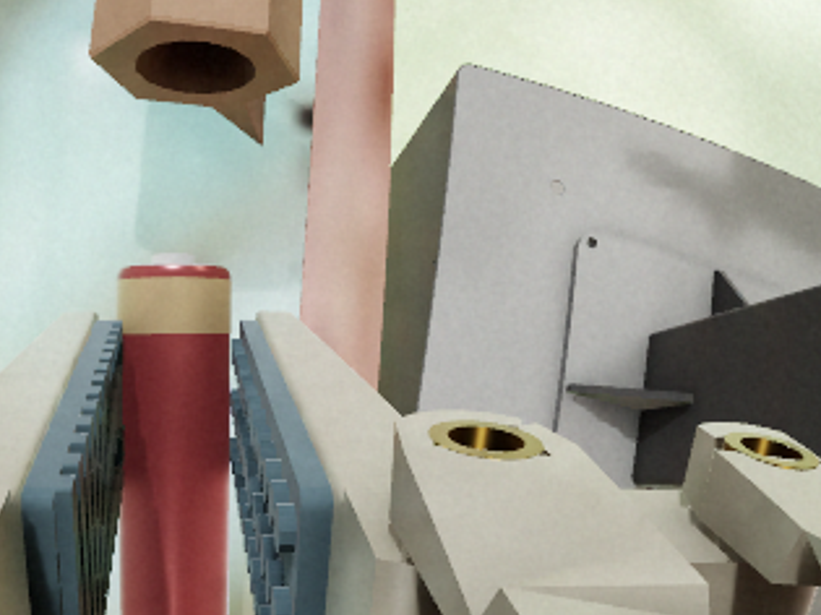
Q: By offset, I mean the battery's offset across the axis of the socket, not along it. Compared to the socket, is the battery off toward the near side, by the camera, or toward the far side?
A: Toward the far side, 4 mm.
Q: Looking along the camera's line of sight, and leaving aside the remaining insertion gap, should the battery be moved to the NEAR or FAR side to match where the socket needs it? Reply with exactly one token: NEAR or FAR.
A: NEAR
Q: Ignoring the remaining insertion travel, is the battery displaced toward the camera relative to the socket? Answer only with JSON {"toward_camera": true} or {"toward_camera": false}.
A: {"toward_camera": false}
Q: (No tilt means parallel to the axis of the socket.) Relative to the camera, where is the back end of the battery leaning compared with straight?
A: Away from the camera
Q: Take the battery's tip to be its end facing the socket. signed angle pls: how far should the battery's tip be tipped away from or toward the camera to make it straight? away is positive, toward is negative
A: +10°
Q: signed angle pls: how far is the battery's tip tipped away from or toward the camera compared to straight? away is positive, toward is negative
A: -10°
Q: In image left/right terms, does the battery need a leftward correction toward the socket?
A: No
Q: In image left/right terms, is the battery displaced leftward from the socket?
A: Yes
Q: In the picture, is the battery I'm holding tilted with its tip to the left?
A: Yes
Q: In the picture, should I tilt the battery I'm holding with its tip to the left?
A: No
